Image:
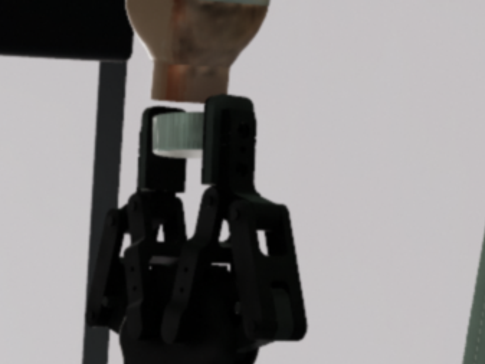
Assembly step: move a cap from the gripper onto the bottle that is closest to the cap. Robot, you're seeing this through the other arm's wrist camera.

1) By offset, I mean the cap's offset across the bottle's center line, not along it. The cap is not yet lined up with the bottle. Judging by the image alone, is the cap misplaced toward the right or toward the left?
Toward the right

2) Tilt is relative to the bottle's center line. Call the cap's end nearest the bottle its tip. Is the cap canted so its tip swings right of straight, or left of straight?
Left

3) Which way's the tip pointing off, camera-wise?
Away from the camera.

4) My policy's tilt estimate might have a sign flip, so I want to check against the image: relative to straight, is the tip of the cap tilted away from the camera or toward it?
The tip is tilted away from the camera.
